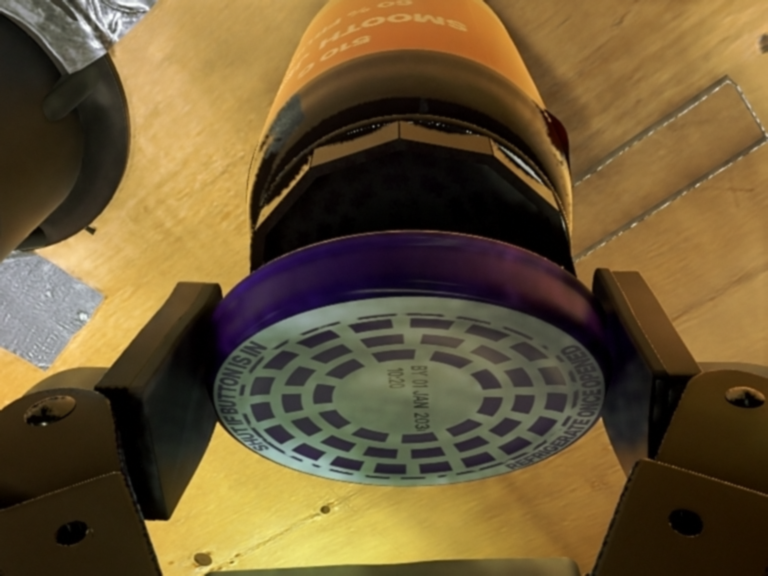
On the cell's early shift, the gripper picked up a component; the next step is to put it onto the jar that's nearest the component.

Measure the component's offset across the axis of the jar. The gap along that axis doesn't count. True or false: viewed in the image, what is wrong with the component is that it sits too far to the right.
False

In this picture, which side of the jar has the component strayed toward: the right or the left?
It has strayed toward the left.

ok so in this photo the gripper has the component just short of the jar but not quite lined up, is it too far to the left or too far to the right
too far to the left

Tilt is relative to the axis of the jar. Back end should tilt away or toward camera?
toward

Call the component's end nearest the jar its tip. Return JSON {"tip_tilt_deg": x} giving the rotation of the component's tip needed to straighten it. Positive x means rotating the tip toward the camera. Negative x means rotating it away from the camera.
{"tip_tilt_deg": -22}

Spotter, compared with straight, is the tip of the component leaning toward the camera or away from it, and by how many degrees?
Toward the camera, 22°

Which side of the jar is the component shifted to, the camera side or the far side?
The far side, 3.8 mm.

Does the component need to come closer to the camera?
Yes.
